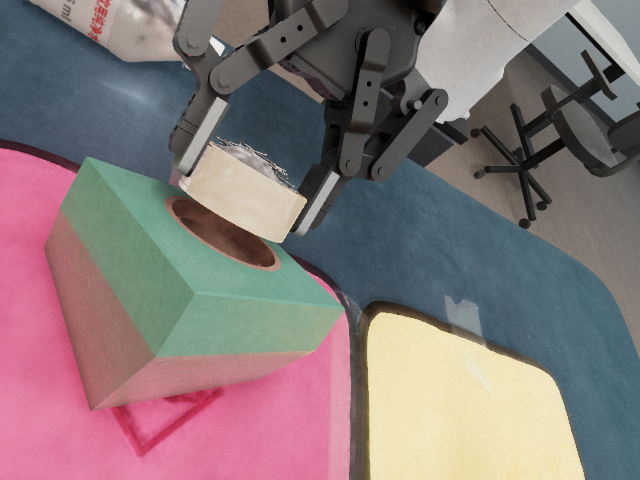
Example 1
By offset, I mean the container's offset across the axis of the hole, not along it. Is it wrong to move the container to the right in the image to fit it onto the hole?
No
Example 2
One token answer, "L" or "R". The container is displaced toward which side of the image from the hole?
L
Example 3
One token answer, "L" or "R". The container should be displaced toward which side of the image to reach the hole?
R
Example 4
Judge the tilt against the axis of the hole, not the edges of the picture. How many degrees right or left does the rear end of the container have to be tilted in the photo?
2° right.
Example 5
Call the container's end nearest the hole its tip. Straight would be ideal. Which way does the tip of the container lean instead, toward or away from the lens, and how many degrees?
Toward the lens, 6°
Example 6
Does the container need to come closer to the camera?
No.
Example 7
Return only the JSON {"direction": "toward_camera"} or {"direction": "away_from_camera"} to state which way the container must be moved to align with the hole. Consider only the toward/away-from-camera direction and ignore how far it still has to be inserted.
{"direction": "away_from_camera"}
